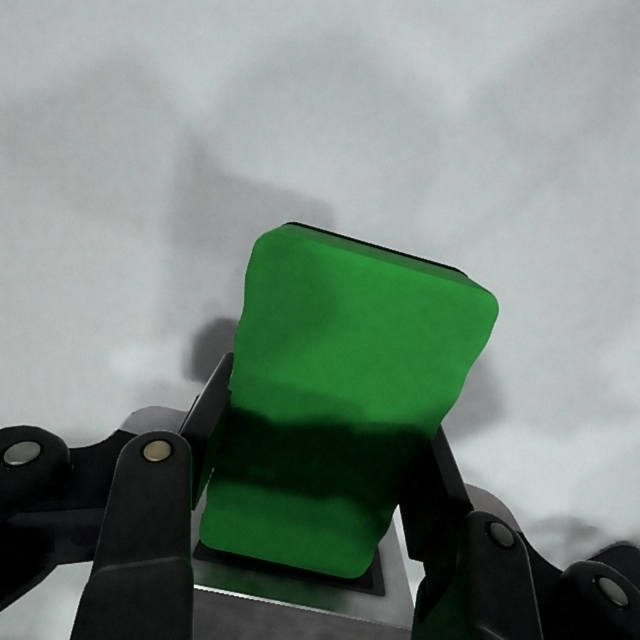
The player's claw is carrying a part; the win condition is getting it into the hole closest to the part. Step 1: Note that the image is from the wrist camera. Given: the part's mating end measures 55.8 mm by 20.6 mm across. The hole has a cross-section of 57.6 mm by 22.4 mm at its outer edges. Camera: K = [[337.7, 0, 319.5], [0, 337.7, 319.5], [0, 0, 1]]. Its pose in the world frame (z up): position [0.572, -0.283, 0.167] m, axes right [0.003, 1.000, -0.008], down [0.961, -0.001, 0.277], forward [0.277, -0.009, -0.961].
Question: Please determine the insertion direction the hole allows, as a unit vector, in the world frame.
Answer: [0.97, -0.25, 0.00]
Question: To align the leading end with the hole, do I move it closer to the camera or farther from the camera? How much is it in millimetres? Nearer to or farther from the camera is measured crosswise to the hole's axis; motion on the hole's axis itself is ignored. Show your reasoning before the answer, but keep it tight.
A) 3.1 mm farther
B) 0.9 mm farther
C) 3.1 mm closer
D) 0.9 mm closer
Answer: Leading end at (283, 535), hole at (293, 542)
Gap along the axis ≈ 5.2 mm
Pushed straight in, it lands at (280, 546)
Its miss has a component of 7.8 px closer to the camera
Scale that way ≈ 2.54 px/mm
Offset = 7.8 / 2.54 = 3.1 mm
Answer: A
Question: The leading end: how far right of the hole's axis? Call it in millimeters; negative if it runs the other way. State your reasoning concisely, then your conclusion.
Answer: Leading end at (283, 535), hole at (293, 542)
Gap along the axis ≈ 5.2 mm
Pushed straight in, it lands at (280, 546)
Its miss has a component of 11.9 px left
Scale that way ≈ 2.81 px/mm
Offset = 11.9 / 2.81 = 4.2 mm
Answer: -4.2
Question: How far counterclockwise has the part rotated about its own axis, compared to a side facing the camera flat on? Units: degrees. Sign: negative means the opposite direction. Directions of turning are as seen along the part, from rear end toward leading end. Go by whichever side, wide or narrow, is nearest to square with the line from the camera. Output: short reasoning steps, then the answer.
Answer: Across its leading end, its midline runs from (213, 519) to (351, 550)
Square to the camera, that would run from (219, 507) to (351, 564)
So it's rolled about 11° counterclockwise
Answer: 11
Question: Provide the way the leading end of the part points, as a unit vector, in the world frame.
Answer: [0.96, -0.27, -0.11]
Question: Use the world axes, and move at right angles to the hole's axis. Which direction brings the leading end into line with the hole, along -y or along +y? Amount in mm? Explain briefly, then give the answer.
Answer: Move right ≈ 4.2 mm, along [0.25, 0.95, 0.16]
Move farther from the camera ≈ 3.1 mm, along [0.04, 0.16, -0.99]
y: 4.2 × 0.95 + 3.1 × 0.16 = 4.5 mm
Answer: 4.5 mm +y
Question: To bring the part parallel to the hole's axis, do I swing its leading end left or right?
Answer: right
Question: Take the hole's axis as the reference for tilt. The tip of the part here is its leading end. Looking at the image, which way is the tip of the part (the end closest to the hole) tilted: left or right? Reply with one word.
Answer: left
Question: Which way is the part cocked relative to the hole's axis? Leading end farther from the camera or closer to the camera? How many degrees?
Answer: 6° farther
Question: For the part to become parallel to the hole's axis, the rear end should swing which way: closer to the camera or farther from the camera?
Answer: farther
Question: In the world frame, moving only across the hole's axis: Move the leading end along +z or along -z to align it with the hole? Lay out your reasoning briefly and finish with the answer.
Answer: Move right ≈ 4.2 mm, along [0.25, 0.95, 0.16]
Move farther from the camera ≈ 3.1 mm, along [0.04, 0.16, -0.99]
z: 4.2 × 0.16 + 3.1 × -0.99 = -2.4 mm
Answer: -z
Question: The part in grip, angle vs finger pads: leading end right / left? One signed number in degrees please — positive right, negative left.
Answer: 1
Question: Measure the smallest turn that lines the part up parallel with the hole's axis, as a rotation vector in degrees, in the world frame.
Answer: [-2, -6, 1]
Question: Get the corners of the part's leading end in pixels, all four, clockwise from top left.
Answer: (223, 493), (350, 523), (353, 582), (203, 548)
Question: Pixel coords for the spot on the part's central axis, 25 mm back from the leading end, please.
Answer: (301, 485)
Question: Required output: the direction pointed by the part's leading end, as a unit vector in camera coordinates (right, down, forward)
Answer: [-0.27, 0.89, 0.38]
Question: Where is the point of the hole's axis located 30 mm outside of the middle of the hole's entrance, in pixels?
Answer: (314, 476)
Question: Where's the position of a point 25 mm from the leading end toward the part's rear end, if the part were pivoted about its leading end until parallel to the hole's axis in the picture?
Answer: (300, 477)
